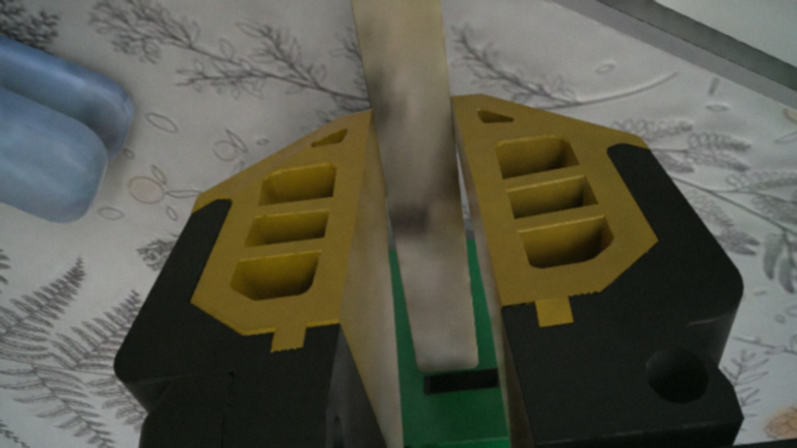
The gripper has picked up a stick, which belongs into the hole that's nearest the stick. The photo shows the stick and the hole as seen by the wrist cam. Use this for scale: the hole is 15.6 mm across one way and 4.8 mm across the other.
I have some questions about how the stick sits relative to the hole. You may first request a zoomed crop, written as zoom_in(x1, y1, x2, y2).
zoom_in(330, 220, 550, 440)
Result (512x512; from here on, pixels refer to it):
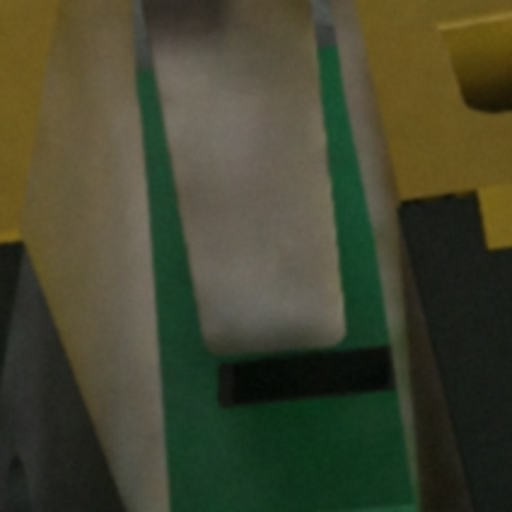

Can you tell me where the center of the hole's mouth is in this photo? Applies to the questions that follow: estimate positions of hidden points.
[309, 375]

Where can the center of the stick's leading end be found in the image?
[275, 341]

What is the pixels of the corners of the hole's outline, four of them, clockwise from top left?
[231, 364], [387, 348], [390, 387], [231, 403]

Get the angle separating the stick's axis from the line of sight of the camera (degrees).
38°

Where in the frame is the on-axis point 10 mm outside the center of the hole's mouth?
[293, 311]

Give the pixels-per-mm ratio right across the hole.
10.2

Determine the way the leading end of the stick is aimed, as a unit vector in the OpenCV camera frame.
[0.13, 0.73, 0.67]

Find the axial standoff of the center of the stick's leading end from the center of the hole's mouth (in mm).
3.6 mm

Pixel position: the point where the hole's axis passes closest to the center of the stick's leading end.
[303, 353]

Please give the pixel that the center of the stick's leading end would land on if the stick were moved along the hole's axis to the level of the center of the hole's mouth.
[281, 363]

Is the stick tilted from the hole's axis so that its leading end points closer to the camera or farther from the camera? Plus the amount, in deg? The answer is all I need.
Farther, 1°

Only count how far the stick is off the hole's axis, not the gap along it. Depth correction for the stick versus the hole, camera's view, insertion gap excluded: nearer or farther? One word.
nearer

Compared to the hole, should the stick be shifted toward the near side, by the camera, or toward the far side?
Toward the near side, 2.4 mm.

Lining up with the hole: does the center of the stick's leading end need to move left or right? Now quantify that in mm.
Right, 2.4 mm

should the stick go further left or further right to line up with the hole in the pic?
further right

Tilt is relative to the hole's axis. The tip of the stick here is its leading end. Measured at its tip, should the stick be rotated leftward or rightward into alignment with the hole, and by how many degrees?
Rightward, 4°

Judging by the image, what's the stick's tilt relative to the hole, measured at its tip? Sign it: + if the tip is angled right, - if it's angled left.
-4°
